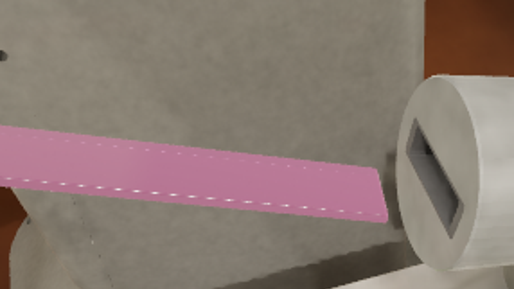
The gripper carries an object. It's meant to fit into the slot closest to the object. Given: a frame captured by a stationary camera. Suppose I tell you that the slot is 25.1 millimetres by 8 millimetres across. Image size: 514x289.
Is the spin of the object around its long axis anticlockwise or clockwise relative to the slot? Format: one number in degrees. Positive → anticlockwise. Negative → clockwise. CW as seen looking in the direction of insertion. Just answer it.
+8
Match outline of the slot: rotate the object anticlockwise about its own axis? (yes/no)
no
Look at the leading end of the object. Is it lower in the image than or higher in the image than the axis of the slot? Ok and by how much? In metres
lower, 0.003 m
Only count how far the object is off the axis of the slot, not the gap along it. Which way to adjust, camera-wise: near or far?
Near.
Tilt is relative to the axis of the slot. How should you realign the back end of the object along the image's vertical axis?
Tilt it down
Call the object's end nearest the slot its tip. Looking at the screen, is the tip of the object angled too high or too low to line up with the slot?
Too low
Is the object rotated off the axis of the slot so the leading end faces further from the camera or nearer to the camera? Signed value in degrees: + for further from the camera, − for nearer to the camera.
-11
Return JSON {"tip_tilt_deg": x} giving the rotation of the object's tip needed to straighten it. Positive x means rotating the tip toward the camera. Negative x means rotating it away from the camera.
{"tip_tilt_deg": -11}
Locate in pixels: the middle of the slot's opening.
(432, 176)
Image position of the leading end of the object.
(382, 194)
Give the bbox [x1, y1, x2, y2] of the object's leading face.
[377, 168, 389, 223]
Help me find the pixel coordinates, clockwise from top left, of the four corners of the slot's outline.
(417, 124), (459, 202), (448, 231), (408, 154)
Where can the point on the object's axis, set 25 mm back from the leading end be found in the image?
(266, 182)
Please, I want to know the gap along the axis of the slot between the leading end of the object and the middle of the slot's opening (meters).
0.009 m
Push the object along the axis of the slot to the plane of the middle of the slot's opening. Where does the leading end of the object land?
(419, 193)
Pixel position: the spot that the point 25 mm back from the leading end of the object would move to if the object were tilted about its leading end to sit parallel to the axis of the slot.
(269, 200)
